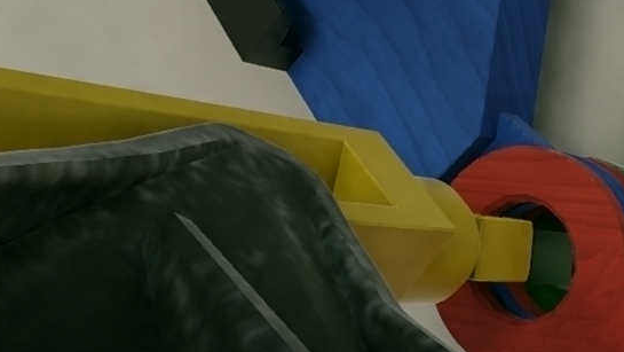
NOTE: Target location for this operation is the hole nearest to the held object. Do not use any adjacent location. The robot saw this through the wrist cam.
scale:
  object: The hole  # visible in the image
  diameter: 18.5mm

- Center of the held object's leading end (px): (497, 245)
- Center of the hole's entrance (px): (518, 259)
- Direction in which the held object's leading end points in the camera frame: [0.70, 0.16, 0.70]
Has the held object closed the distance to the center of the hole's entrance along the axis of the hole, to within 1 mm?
No
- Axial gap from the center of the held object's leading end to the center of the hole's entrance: 3.1 mm
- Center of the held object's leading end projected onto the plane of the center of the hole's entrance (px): (508, 246)
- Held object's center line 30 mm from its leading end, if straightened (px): (376, 235)
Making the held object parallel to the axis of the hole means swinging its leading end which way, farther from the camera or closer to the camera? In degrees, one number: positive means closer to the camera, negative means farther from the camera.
0
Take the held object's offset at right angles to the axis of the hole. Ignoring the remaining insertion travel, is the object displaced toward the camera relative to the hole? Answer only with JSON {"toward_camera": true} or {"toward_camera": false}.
{"toward_camera": false}
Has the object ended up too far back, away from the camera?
Yes
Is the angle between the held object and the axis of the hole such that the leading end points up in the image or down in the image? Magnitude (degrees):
Up, 1 degree
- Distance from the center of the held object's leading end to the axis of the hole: 2.6 mm
